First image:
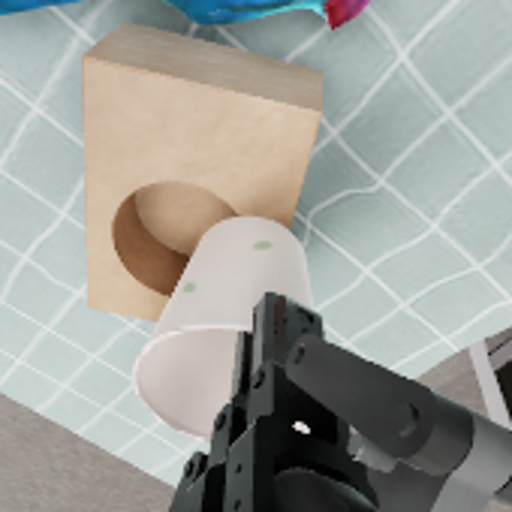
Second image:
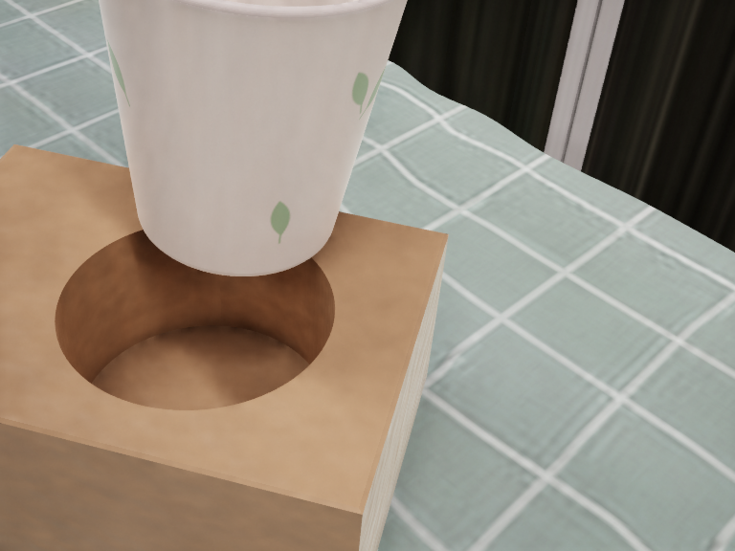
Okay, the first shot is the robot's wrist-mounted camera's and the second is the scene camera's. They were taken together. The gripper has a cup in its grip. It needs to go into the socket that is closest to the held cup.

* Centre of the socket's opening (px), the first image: (181, 246)
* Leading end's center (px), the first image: (251, 259)
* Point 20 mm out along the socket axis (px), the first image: (172, 270)
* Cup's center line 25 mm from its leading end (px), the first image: (245, 295)
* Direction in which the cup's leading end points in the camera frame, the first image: [0.09, -0.71, 0.70]
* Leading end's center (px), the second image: (237, 216)
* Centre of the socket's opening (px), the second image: (197, 305)
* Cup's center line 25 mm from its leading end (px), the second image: (242, 137)
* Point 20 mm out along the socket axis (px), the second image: (193, 241)
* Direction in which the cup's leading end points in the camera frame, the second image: [-0.14, 0.74, 0.65]
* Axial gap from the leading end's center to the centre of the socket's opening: 1.8 mm
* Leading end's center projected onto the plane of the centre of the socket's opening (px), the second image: (237, 221)
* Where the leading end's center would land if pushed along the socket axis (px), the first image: (251, 257)
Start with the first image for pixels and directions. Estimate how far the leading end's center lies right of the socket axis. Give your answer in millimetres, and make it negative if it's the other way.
33.4
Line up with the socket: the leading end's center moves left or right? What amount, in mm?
Left, 33.4 mm
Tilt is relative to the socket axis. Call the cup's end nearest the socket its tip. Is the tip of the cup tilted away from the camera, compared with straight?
No
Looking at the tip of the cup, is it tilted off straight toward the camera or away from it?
Toward
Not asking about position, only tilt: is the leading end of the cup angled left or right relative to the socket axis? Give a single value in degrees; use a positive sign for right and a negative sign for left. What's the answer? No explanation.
-1
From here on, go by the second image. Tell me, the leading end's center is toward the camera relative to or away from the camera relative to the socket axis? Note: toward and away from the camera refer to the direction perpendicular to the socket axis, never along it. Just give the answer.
Away
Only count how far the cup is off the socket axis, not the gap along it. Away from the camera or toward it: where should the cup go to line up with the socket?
Toward it
